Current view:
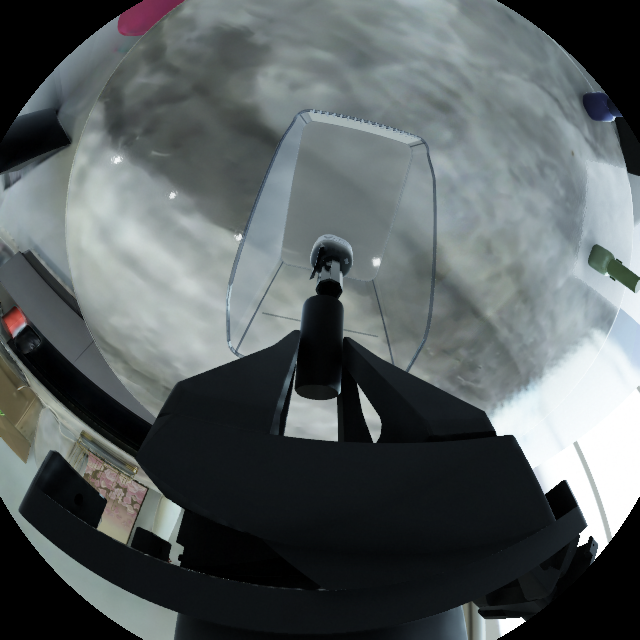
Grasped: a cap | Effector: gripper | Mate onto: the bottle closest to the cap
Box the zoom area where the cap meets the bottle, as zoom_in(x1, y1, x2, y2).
zoom_in(220, 210, 440, 430)
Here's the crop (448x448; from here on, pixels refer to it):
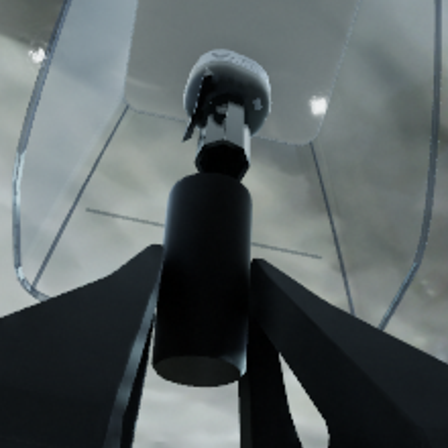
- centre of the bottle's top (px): (222, 164)
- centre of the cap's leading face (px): (210, 201)
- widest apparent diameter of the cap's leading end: 84 px
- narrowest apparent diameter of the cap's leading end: 54 px
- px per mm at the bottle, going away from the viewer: 3.1
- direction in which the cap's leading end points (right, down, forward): [0.06, -0.79, 0.61]
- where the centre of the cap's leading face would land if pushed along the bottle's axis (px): (215, 156)

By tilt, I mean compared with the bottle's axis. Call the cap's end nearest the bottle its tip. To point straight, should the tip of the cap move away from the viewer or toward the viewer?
away

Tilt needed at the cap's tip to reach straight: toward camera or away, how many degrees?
Away, 18°

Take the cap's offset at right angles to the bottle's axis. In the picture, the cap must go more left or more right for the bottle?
More right

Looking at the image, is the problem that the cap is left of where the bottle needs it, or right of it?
It's left of it.

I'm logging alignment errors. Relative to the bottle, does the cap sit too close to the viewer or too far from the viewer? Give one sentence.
It sits too close to the viewer.
